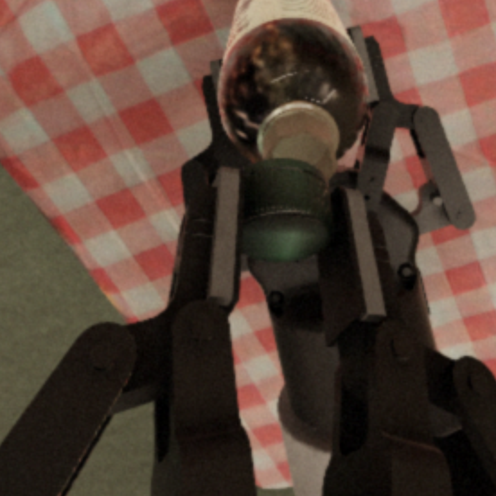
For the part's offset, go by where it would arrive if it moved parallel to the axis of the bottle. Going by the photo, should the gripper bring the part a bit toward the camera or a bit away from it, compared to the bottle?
A bit toward the camera, 3 mm.
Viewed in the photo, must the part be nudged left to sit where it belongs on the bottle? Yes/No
No
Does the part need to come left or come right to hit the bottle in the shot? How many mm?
Right, 7 mm
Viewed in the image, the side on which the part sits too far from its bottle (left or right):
Left
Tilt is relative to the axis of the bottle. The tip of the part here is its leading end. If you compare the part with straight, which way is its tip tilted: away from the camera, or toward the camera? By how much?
Toward the camera, 20.3 degrees
